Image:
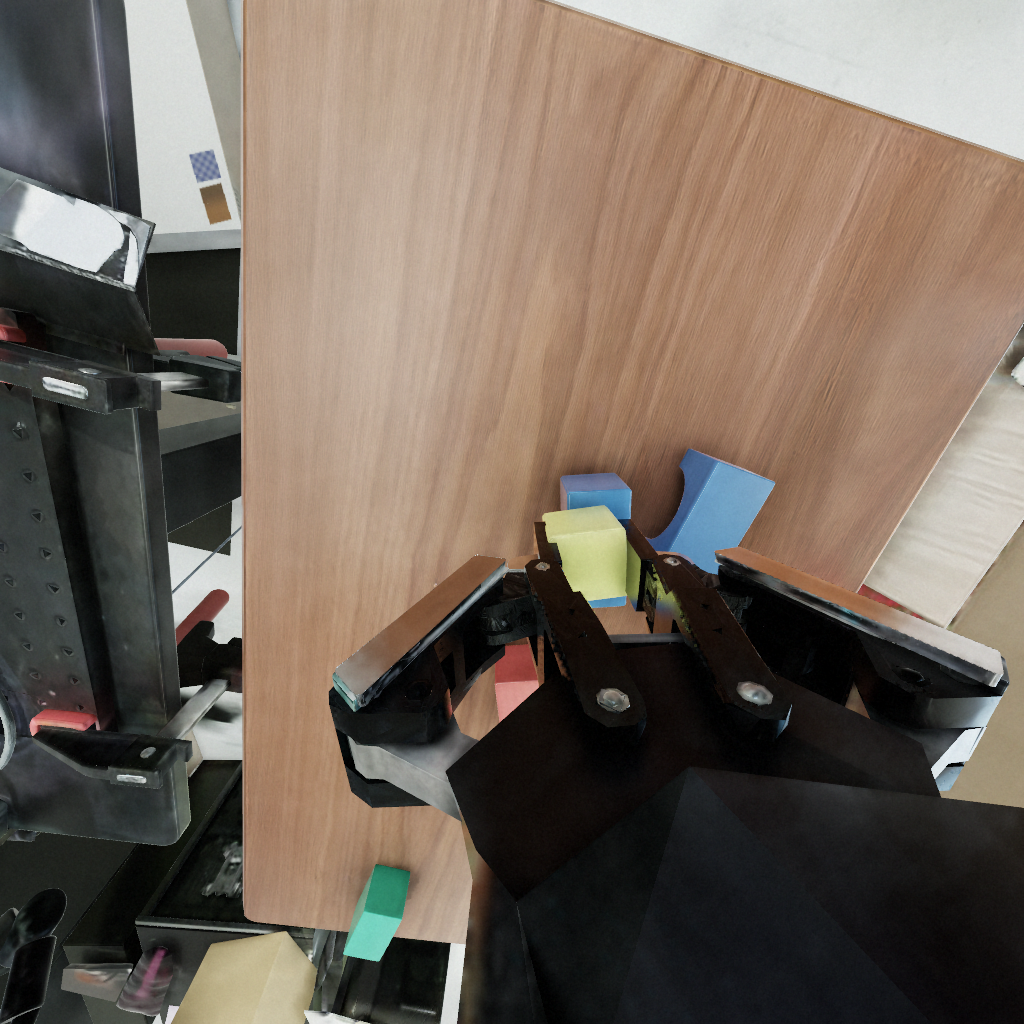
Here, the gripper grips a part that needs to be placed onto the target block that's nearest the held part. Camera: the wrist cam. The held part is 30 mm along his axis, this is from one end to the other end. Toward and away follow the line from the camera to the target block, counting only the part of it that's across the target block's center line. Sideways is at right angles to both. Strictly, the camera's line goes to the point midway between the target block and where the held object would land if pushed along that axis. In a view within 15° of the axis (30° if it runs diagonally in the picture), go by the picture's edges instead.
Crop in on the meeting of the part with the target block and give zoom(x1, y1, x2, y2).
zoom(430, 350, 720, 640)
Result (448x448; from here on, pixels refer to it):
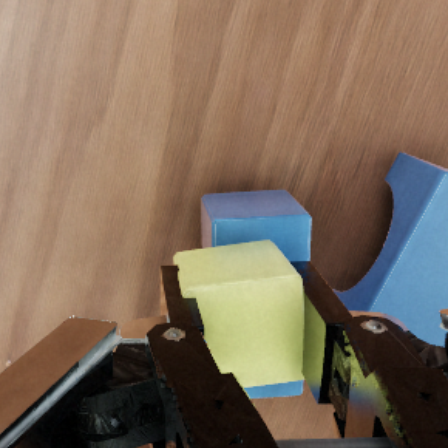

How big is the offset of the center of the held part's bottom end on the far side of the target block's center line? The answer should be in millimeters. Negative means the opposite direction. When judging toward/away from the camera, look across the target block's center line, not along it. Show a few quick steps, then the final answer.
Leading end at x=227, y=291, target block at x=260, y=313
Gap along the axis ≈ 1.0 mm
Pushed straight on, it lands at x=227, y=290
Its miss has a component of 34.9 px closer to the camera
Scale that way ≈ 3.05 px/mm
Offset = 34.9 / 3.05 = 11.4 mm
Final answer: -11.4

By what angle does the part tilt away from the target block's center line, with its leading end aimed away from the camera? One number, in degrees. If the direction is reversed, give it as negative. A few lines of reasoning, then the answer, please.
Leading end at x=227, y=291
20 mm back along its center line: x=240, y=319
If it were straight, that would be at x=240, y=323
The difference has a component of 3.4 px closer to the camera
At about 3.42 px/mm, that's 3.4 / 3.42 = 1.0 mm
Its rear end leans asin(1.0 / 20) = 3° that way, so its leading end points farther from the camera
Final answer: 3

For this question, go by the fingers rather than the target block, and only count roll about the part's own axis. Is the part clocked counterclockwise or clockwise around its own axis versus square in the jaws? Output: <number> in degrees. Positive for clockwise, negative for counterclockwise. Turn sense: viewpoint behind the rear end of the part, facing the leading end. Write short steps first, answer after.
Across its leading end, its midline runs from x=178, y=298 to x=277, y=284
Square in the fingers, that would run from x=177, y=292 to x=277, y=289
So it's rolled about 7° counterclockwise
Final answer: -7

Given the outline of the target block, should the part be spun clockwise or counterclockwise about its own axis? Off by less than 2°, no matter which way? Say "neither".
Clockwise

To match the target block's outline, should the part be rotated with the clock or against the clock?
with

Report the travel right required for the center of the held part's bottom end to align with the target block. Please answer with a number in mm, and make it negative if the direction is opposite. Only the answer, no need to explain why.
6.1

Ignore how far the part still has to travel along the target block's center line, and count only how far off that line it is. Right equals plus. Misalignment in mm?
-6.1 mm
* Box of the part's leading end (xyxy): [171, 237, 281, 342]
